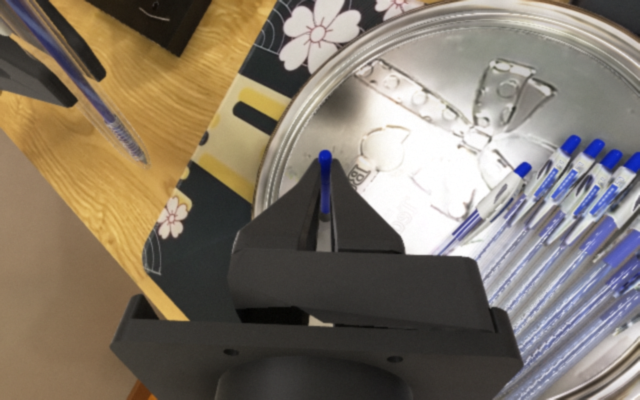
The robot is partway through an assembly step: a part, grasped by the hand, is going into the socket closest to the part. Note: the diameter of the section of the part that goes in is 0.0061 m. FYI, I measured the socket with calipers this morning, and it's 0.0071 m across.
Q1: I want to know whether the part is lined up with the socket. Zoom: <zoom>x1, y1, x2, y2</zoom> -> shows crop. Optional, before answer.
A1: <zoom>280, 150, 380, 250</zoom>
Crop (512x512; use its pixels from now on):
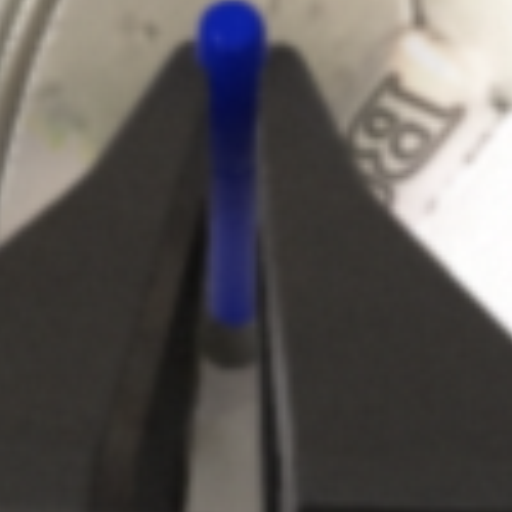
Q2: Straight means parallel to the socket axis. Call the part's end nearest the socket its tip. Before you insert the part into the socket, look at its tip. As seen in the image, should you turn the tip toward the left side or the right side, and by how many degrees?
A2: The left side, 6 degrees
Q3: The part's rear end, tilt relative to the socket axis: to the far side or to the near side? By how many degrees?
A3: Near side, 10°
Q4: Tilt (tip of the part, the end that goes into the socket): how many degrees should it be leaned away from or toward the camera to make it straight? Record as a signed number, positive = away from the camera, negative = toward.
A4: -10°
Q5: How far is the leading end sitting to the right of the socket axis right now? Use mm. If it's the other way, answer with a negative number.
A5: -0.5
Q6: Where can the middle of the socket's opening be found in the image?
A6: [231, 343]
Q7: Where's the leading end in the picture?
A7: [236, 302]
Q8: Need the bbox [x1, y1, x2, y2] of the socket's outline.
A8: [200, 317, 262, 370]
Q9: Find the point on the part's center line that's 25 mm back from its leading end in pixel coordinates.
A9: [234, 194]
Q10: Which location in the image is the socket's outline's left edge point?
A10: [200, 336]
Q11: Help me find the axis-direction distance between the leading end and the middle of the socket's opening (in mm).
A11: 5.4 mm
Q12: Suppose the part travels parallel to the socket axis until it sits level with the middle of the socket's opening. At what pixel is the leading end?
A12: [230, 329]
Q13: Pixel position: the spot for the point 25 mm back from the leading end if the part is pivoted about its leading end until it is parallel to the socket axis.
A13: [268, 163]
